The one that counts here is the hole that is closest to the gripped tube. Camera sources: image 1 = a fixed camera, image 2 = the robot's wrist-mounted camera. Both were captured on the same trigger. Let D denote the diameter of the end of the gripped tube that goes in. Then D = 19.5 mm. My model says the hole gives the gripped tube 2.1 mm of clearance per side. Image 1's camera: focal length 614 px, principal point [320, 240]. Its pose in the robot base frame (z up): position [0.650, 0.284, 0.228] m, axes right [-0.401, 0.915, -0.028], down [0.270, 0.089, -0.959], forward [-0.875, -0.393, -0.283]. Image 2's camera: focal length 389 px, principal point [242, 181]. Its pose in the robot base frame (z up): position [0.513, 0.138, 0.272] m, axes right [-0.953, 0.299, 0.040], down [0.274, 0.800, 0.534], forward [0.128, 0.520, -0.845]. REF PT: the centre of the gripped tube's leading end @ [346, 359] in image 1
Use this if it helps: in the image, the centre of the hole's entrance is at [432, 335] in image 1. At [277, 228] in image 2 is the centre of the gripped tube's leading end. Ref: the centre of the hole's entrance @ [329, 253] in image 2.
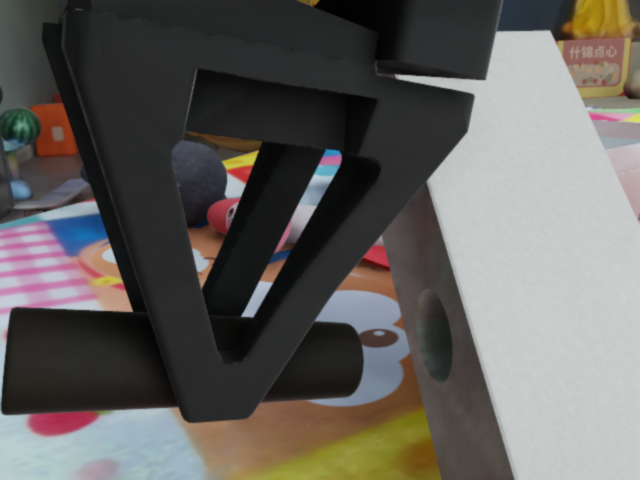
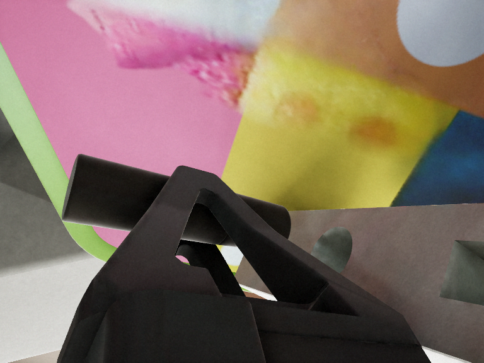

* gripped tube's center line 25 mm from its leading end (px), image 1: [249, 360]
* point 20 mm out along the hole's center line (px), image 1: [357, 345]
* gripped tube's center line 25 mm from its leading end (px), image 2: [219, 217]
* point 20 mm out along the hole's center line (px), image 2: [290, 231]
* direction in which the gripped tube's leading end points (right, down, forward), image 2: [0.87, 0.22, 0.44]
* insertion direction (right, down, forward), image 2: [0.81, 0.48, 0.34]
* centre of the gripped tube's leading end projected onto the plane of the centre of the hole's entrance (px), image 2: [323, 254]
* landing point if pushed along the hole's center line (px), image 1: [437, 347]
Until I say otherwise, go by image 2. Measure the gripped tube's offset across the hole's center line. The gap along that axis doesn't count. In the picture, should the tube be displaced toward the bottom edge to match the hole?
No
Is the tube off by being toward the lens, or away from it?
Away from the lens, 3.2 mm.
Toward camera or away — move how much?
3.2 mm toward the camera.
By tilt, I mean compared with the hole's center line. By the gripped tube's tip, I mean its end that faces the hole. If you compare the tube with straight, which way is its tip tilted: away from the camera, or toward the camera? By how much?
Away from the camera, 6 degrees
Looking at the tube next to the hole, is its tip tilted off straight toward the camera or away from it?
Its tip is tilted off away from the camera.
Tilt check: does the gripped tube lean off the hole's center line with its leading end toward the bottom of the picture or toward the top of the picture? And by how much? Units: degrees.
up, 15°
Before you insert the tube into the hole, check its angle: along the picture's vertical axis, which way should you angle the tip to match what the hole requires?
Down
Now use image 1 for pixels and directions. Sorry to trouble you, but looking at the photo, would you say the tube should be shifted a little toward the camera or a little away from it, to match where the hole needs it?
away
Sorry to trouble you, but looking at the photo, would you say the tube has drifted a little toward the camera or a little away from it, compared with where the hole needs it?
toward
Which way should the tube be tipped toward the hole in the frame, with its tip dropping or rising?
rising
